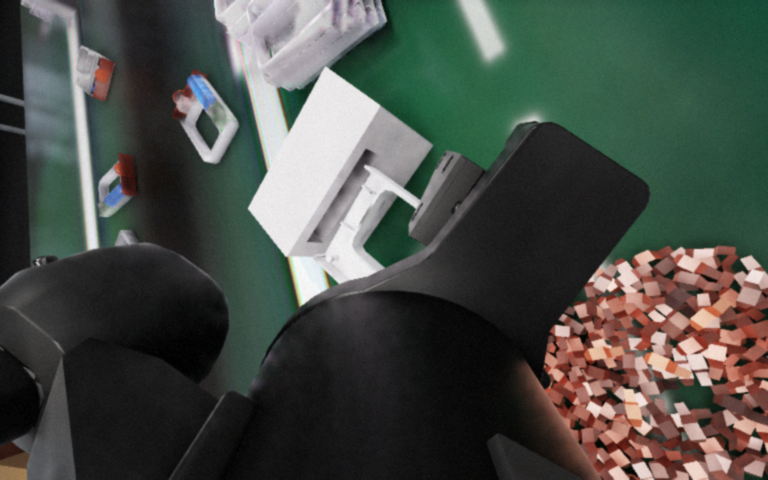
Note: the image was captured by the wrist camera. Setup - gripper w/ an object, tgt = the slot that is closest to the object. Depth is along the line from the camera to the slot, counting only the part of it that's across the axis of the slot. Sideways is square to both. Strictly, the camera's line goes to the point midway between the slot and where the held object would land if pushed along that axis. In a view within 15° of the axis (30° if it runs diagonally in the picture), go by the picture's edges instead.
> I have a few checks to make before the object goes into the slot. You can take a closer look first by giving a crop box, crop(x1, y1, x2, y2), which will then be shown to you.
crop(240, 30, 450, 240)
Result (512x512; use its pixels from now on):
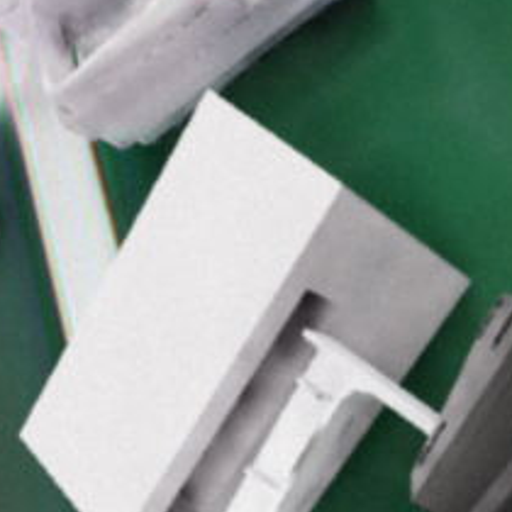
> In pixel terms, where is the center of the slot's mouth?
[251, 413]
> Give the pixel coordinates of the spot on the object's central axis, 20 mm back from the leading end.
[310, 498]
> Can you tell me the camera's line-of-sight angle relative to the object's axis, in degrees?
60°
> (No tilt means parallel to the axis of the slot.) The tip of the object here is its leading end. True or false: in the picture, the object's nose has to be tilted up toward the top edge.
True
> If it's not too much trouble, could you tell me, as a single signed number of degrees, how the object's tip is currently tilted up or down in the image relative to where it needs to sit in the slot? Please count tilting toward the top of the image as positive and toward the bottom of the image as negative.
-5°
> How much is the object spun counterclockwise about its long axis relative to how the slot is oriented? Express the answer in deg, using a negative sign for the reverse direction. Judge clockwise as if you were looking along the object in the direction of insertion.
1
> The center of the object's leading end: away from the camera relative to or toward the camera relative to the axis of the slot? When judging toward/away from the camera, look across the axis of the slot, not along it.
Toward
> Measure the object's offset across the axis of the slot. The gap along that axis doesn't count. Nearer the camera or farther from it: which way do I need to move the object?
Farther from it.
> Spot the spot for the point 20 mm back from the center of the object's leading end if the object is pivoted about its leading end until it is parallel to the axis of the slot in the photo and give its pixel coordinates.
[303, 501]
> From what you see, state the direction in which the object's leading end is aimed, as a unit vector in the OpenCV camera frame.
[-0.72, -0.59, 0.37]
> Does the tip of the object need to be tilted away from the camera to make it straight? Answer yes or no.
yes
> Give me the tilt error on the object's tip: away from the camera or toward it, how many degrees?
Toward the camera, 4°
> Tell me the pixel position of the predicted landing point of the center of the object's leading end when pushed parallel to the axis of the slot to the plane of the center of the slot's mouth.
[222, 419]
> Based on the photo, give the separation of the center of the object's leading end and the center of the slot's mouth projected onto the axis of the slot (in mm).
12.4 mm
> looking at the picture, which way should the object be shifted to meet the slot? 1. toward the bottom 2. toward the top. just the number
2
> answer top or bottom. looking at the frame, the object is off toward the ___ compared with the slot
bottom
